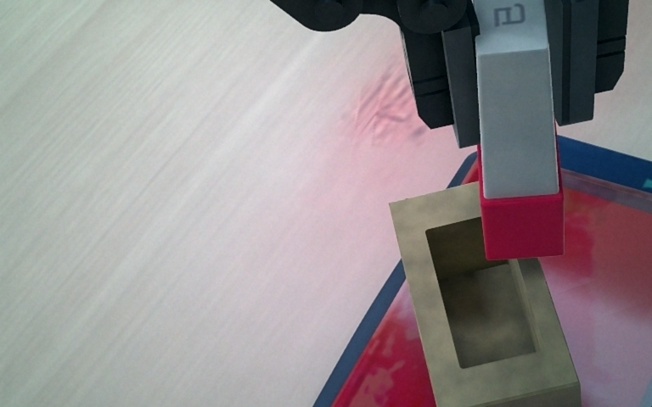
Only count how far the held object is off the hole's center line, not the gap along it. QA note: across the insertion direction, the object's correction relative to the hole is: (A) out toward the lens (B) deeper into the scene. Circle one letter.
A
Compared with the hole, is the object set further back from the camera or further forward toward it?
Further back
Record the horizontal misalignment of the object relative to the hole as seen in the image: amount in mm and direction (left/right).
11.5 mm right
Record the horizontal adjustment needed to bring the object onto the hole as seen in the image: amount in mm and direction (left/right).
11.5 mm left
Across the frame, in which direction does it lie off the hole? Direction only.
right
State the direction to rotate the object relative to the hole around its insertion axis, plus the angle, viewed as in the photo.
counterclockwise, 11°
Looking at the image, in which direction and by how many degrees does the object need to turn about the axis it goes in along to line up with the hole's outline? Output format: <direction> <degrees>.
counterclockwise 11
